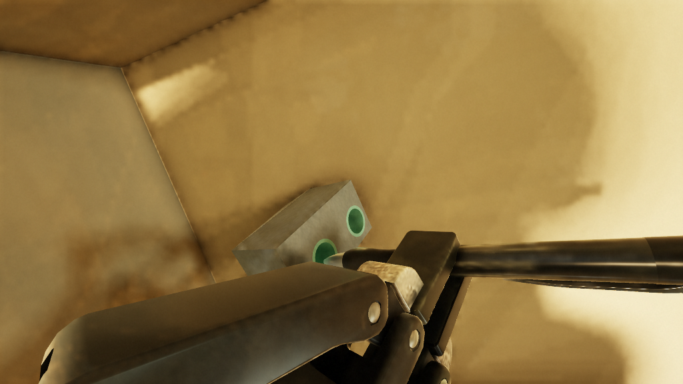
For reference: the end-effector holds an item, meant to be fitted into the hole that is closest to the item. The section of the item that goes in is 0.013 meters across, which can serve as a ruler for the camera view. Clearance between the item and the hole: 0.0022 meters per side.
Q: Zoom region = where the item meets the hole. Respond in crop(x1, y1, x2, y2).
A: crop(300, 230, 430, 360)
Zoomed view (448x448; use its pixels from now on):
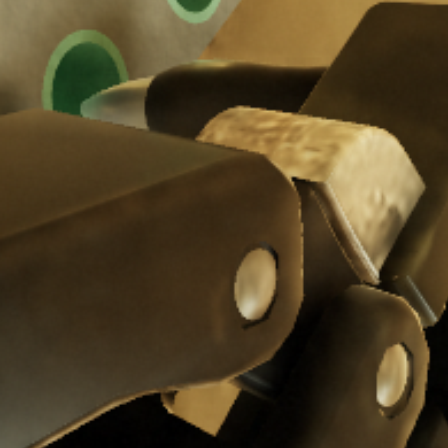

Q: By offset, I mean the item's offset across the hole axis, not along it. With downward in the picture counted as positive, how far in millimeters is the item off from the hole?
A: +2.4 mm

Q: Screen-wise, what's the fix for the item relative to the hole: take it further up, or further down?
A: Take it further up on the screen.

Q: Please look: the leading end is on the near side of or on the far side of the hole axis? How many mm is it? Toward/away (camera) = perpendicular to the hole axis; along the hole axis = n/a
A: near side, 7.0 mm

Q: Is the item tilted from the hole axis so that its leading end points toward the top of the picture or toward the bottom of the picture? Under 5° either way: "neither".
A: neither
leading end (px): (84, 108)
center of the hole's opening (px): (88, 94)
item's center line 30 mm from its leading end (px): (242, 107)
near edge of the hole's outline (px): (51, 93)
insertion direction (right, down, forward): [-0.77, 0.15, 0.62]
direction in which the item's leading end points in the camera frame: [-0.77, 0.17, 0.62]
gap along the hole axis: 5.8 mm
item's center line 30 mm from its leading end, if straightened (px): (242, 110)
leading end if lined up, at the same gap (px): (114, 94)
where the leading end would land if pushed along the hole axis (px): (58, 108)
